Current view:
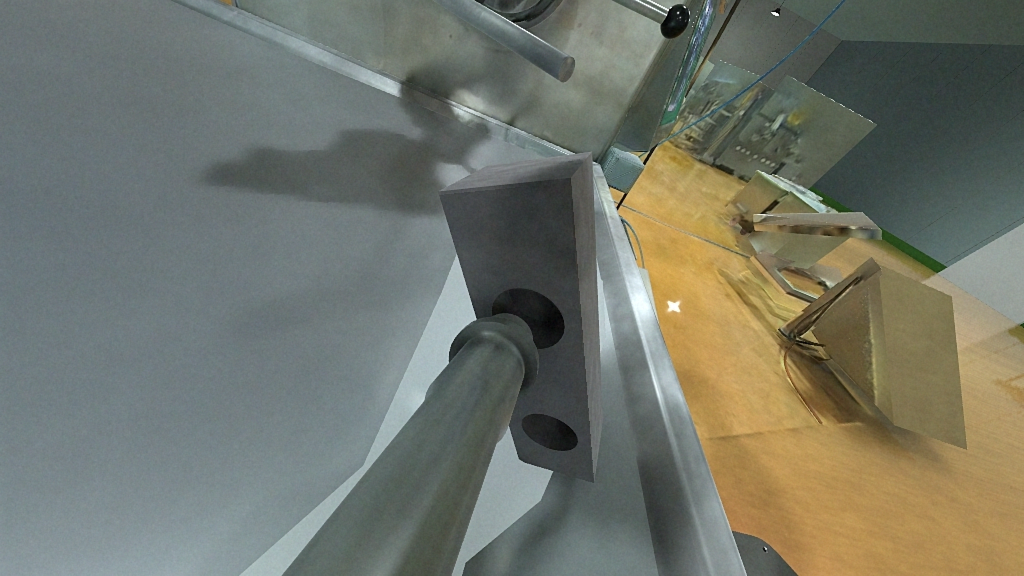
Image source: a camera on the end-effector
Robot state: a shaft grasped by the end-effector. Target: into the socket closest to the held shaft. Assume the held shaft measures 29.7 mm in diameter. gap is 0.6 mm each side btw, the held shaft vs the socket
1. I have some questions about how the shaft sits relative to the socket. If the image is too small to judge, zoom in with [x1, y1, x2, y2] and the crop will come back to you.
[280, 136, 720, 576]
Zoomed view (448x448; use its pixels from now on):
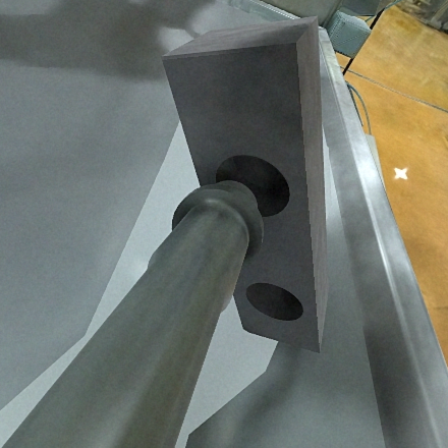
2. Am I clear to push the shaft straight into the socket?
Not yet. Tilt the shaft's rear end 23 deg to the far side, pivoting on its leading end. Shift the shaft 4 mm right and 6 mm to the near side. Then guide it straight in.
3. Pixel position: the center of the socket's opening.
[251, 187]
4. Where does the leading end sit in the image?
[231, 205]
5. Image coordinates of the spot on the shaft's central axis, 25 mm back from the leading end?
[214, 236]
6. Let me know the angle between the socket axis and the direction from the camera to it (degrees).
44
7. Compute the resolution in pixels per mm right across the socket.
2.5
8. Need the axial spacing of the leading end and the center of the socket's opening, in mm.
8
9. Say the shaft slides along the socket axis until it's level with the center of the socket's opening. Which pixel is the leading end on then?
[238, 192]
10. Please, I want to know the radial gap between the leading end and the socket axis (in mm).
7
